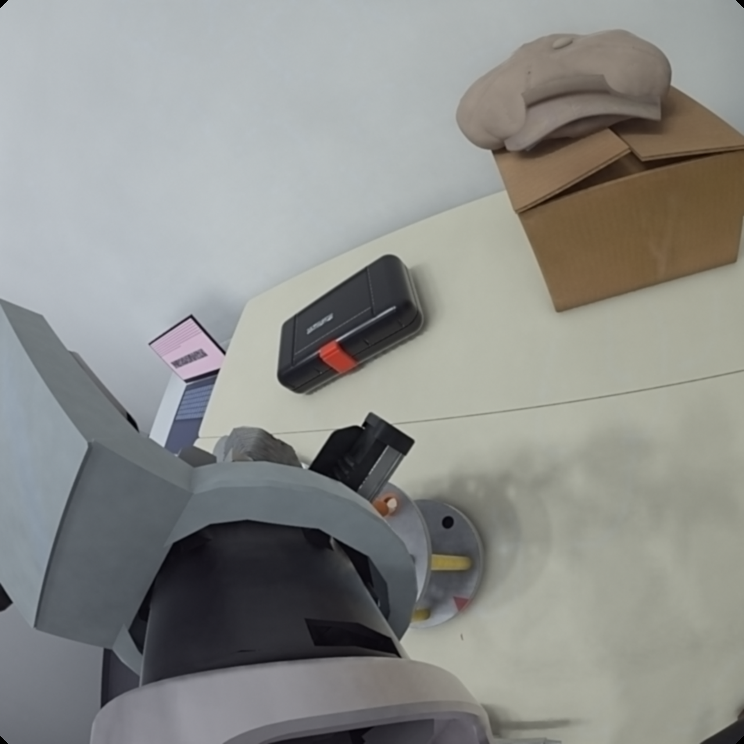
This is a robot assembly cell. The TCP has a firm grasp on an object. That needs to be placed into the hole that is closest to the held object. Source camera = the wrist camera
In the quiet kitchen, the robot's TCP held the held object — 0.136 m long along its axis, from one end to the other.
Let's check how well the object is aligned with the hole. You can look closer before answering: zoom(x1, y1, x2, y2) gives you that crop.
zoom(340, 460, 440, 560)
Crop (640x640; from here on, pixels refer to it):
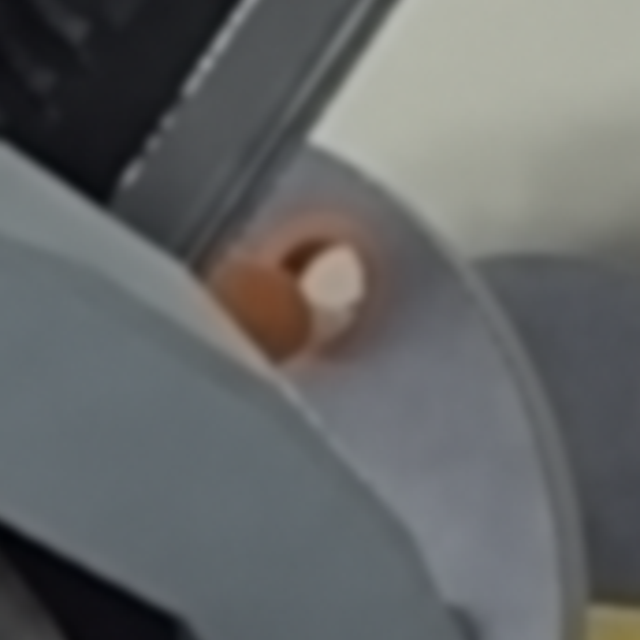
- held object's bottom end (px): x=282, y=324
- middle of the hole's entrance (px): x=314, y=289
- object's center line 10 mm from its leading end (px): x=232, y=309
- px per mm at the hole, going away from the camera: 7.2
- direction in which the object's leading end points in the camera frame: [0.57, 0.46, 0.68]
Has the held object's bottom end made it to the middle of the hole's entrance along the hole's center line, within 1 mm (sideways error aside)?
no
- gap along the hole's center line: 0.006 m
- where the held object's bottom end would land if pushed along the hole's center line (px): x=313, y=333
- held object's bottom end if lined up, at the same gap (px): x=284, y=280
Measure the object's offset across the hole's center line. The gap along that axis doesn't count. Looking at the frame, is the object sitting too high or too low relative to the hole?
Too low
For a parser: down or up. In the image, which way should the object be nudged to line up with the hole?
up
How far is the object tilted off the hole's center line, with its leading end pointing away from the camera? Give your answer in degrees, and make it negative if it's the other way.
1
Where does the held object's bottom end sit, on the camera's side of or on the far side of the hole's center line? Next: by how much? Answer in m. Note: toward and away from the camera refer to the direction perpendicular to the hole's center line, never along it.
0.002 m to the camera's side
